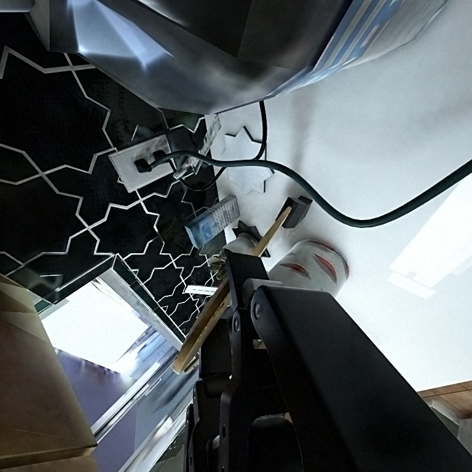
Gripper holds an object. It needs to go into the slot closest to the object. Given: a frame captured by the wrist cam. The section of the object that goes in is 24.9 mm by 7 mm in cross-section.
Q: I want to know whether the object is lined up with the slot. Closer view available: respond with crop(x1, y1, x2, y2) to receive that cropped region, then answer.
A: crop(230, 160, 330, 260)
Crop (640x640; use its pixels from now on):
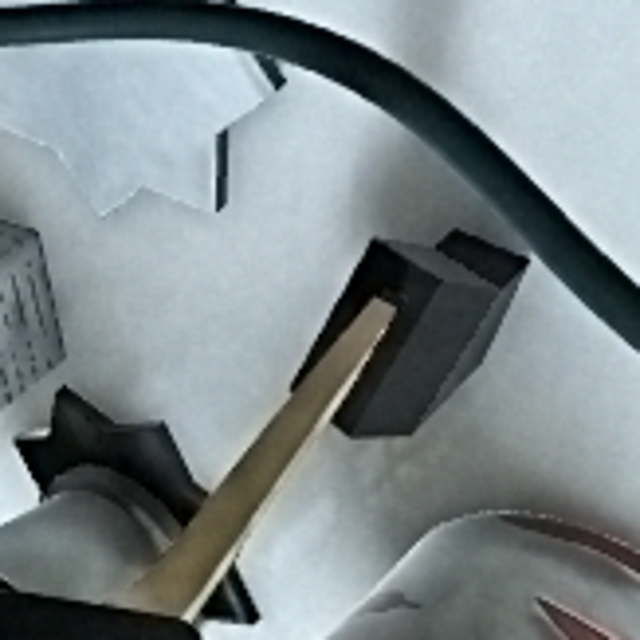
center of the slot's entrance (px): [371, 333]
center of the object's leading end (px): [366, 337]
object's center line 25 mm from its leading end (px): [350, 360]
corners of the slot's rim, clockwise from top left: [384, 287], [405, 300], [359, 379], [340, 365]
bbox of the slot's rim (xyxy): [340, 287, 405, 379]
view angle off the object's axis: 17°
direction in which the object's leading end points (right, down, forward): [0.40, -0.34, 0.85]
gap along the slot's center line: 4 mm
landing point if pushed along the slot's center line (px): [374, 338]
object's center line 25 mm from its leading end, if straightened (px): [316, 333]

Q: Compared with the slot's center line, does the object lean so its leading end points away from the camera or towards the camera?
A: away

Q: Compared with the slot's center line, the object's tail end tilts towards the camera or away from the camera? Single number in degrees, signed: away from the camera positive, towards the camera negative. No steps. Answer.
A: -23

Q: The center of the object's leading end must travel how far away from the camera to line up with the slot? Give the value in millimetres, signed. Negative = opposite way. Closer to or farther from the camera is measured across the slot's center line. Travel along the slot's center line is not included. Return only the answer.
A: 1

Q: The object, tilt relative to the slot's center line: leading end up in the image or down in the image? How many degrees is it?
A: 14° up

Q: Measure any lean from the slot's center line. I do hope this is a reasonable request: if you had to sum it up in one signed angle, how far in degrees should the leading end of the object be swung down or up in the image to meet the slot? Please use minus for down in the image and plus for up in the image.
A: -14°

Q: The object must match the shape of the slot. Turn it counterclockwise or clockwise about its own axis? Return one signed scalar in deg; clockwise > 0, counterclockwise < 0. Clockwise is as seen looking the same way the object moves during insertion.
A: 0
